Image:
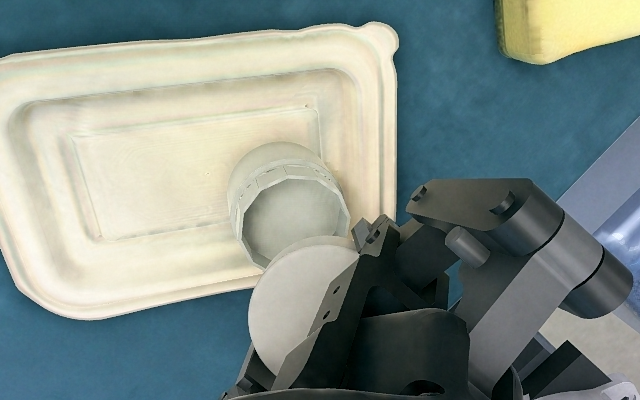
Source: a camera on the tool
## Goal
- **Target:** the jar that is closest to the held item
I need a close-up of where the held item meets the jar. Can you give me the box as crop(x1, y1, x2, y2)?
crop(170, 110, 460, 400)
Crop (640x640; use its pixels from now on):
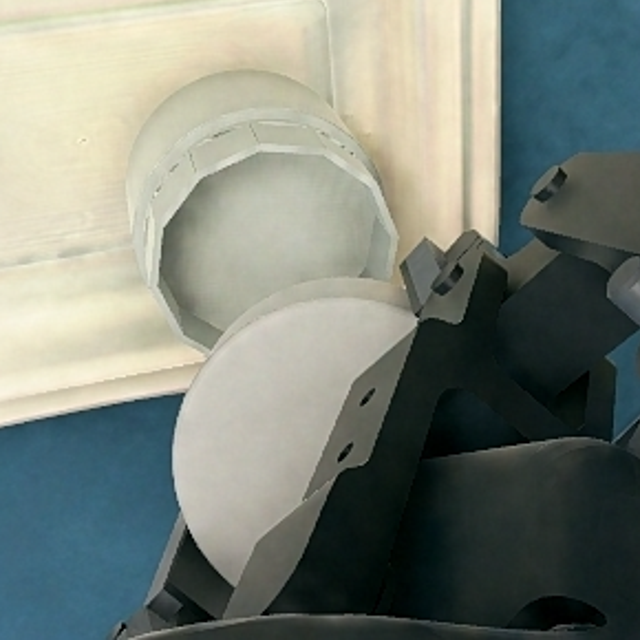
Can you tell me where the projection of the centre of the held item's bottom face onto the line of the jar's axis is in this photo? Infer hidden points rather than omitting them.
[308, 341]
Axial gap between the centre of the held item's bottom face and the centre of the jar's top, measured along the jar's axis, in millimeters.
29.5 mm
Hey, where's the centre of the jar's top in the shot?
[276, 262]
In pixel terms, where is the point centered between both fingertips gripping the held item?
[347, 410]
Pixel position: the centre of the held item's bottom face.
[347, 430]
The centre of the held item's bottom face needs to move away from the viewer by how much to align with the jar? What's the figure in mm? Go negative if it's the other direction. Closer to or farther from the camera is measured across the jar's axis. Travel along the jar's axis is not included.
-19.5
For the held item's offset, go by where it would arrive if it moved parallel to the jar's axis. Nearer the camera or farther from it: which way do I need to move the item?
Nearer the camera.
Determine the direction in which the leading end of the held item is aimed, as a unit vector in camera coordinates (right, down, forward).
[0.06, -0.13, 0.99]
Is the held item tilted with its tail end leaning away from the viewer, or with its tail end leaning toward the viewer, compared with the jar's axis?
toward
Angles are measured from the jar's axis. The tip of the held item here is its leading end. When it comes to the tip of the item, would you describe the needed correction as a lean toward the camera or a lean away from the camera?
Toward
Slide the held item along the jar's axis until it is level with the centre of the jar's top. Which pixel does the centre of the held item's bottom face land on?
[311, 343]
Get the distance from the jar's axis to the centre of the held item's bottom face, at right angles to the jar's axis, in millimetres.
19.5
